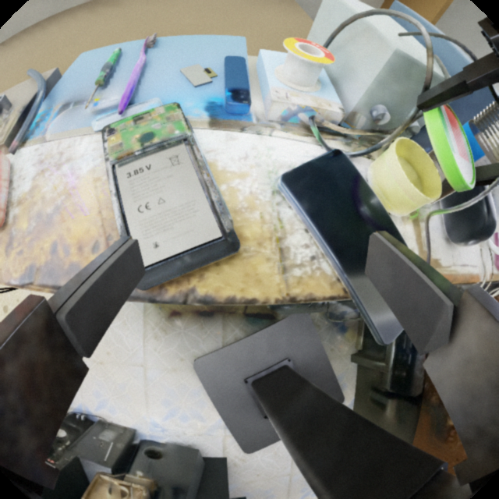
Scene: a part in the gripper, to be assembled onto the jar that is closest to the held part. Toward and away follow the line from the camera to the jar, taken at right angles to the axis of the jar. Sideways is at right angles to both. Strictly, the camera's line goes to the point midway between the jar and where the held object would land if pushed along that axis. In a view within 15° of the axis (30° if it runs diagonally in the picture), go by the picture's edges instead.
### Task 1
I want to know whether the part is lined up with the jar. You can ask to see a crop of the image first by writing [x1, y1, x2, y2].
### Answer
[330, 90, 490, 250]
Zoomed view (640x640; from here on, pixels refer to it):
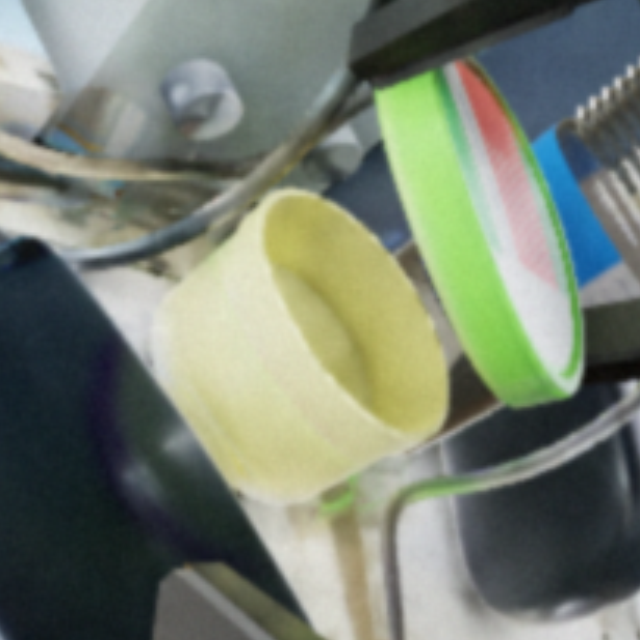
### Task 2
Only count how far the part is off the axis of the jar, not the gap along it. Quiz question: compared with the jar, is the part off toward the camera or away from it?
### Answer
Toward it
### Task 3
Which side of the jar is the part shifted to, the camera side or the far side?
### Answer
The camera side, 12 mm.
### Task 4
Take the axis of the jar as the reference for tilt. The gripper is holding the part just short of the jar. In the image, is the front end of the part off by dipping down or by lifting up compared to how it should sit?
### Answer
up
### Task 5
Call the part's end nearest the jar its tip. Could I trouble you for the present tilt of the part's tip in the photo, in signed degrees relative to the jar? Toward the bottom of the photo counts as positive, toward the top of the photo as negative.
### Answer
-15.8°
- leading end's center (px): [470, 224]
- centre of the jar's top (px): [362, 307]
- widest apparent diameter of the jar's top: 290 px
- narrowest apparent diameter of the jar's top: 123 px
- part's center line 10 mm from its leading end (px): [512, 210]
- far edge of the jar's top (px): [406, 274]
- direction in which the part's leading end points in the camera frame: [-0.32, 0.01, 0.95]
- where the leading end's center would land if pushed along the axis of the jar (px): [342, 318]
